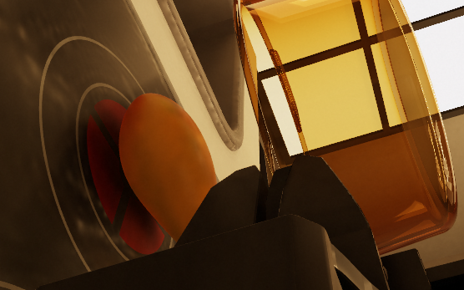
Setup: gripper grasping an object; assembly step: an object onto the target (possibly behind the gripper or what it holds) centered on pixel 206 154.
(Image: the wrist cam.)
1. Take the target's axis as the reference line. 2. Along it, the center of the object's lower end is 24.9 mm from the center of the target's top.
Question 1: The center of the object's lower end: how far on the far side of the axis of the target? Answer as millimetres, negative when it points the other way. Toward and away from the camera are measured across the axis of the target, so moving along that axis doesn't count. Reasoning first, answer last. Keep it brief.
Leading end at x=284, y=136, target at x=206, y=154
Gap along the axis ≈ 24.9 mm
Pushed straight on, it lands at x=206, y=160
Its miss has a component of 1.4 px to the near side
Scale that way ≈ 0.86 px/mm
Offset = 1.4 / 0.86 = 1.6 mm
=> -1.6
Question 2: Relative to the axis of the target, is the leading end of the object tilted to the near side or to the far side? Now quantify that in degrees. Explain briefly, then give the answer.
If it were straight, the object would be seen about 83° from end-on
It's seen about 83° from end-on
Its rear end leans 83 - 83 = 0°
=> 0°
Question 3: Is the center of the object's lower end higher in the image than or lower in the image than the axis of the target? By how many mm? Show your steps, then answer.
Leading end at x=284, y=136, target at x=206, y=154
Gap along the axis ≈ 24.9 mm
Pushed straight on, it lands at x=206, y=160
Its miss has a component of 5.6 px toward the bottom of the picture
Scale that way ≈ 3.28 px/mm
Offset = 5.6 / 3.28 = 1.7 mm
=> lower, 1.7 mm
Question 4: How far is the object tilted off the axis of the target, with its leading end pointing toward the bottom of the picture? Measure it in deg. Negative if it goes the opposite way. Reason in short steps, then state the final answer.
Leading end at x=284, y=136
30 mm back along its center line: x=384, y=105
If it were straight, that would be at x=384, y=106
The difference has a component of 1.8 px toward the top of the picture
At about 3.5 px/mm, that's 1.8 / 3.5 = 0.5 mm
Its rear end leans asin(0.5 / 30) = 1° that way, so its leading end points toward the bottom of the picture
=> 1
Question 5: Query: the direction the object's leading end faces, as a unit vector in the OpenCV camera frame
[-0.94, 0.29, 0.18]
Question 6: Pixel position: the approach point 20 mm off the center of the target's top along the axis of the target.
x=268, y=135
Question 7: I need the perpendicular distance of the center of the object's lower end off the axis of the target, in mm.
2.4 mm
